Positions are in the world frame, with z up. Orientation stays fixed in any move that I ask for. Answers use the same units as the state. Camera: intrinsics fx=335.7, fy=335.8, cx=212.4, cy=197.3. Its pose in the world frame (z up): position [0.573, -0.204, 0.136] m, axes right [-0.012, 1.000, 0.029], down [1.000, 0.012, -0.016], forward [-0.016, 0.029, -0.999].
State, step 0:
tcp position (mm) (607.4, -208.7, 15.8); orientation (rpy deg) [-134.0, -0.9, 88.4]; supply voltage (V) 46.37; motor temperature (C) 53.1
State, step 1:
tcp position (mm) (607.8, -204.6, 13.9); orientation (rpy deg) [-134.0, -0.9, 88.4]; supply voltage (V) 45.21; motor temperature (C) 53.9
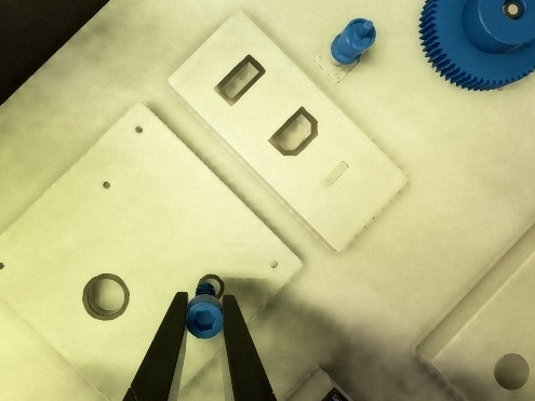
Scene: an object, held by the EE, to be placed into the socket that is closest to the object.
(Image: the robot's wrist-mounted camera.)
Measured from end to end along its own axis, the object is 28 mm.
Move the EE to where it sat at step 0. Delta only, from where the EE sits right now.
(-0.4, -4.1, 1.9)
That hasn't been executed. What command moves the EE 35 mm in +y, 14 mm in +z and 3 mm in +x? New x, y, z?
(610.8, -169.6, 27.9)
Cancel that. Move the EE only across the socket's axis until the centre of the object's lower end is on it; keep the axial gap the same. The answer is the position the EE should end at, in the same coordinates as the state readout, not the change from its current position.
(610.6, -201.9, 13.9)
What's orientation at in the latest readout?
[-134.0, -0.9, 88.4]
